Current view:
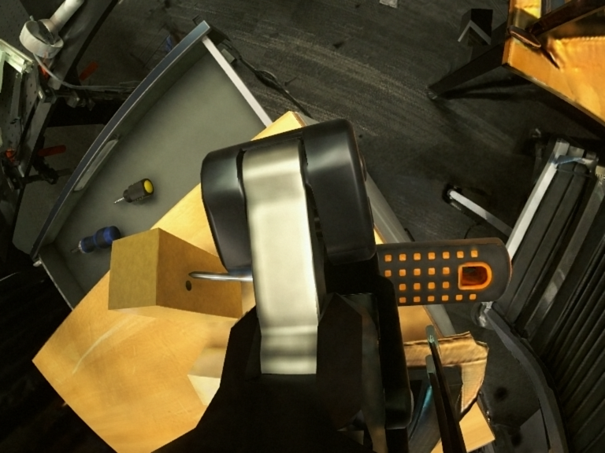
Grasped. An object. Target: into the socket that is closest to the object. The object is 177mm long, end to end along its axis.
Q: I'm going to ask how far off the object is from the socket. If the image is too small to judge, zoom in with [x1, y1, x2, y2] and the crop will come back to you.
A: [150, 230, 250, 330]
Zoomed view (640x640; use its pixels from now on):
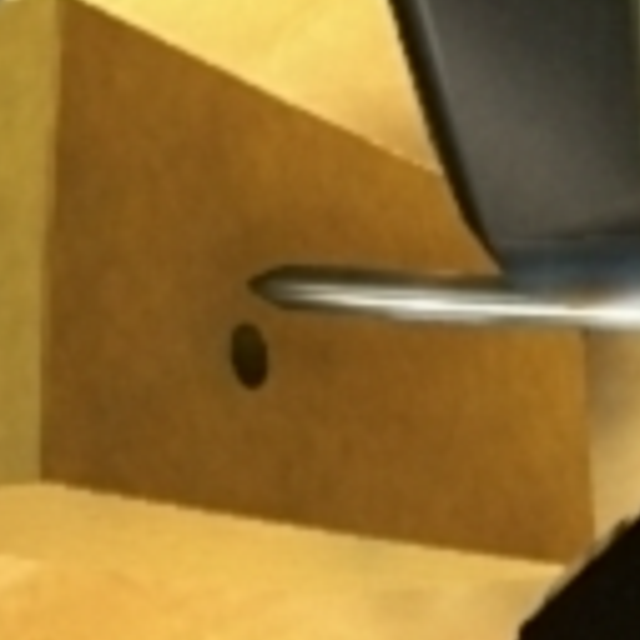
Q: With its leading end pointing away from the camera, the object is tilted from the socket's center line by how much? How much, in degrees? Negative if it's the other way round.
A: +7
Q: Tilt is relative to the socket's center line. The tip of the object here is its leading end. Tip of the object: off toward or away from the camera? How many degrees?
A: Away, 7°
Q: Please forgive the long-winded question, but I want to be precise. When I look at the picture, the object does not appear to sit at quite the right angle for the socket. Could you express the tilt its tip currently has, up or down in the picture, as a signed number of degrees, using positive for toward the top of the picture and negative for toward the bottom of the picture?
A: +9°
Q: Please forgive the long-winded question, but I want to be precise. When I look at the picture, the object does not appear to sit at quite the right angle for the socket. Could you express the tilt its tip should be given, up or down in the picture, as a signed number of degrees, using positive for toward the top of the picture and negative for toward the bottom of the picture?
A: -9°
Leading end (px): [253, 285]
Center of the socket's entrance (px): [249, 355]
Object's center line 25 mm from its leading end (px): [455, 290]
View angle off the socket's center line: 54 degrees
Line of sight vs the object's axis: 48 degrees
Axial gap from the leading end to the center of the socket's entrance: 1.5 mm
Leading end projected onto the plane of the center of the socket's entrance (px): [241, 288]
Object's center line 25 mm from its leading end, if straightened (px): [468, 247]
